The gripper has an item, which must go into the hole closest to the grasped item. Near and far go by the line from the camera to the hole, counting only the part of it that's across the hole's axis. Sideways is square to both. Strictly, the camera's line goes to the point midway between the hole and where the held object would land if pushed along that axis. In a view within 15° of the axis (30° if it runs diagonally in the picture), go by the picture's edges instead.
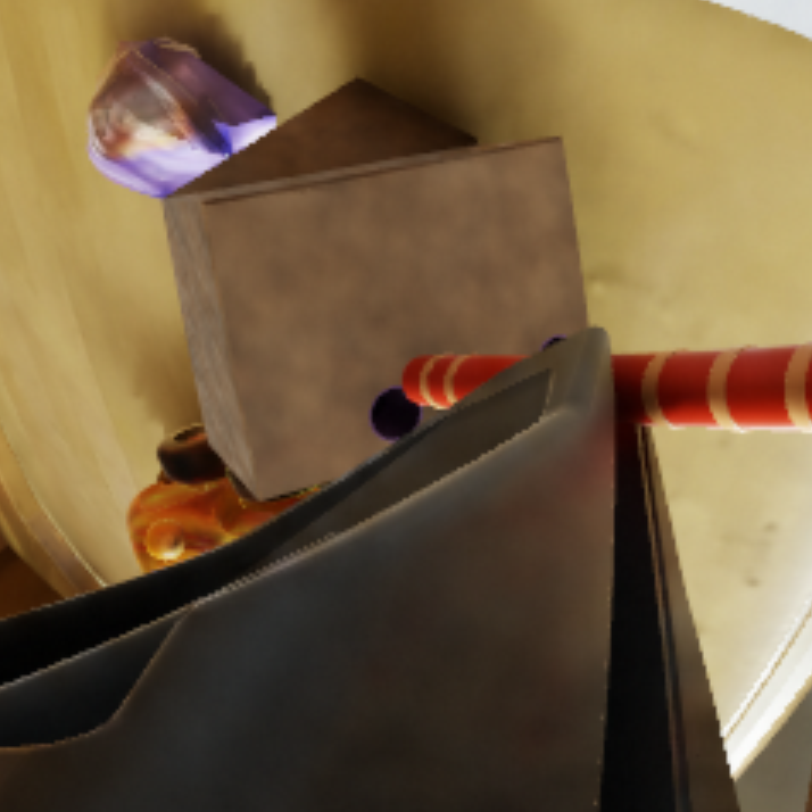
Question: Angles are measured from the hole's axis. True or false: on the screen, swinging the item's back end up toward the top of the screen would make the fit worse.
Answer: True

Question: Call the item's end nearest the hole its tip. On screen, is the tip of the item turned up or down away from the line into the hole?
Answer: down

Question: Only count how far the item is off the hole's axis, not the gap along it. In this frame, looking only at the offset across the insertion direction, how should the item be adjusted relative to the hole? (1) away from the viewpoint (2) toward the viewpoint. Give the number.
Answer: 1

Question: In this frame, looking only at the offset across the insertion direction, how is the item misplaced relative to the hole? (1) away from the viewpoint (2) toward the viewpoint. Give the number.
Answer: 2

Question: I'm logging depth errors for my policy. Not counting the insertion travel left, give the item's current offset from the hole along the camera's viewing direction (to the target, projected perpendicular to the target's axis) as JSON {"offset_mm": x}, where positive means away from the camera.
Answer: {"offset_mm": -4.3}

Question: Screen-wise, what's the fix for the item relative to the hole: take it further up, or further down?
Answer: Take it further down on the screen.

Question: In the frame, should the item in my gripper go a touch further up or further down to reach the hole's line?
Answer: down
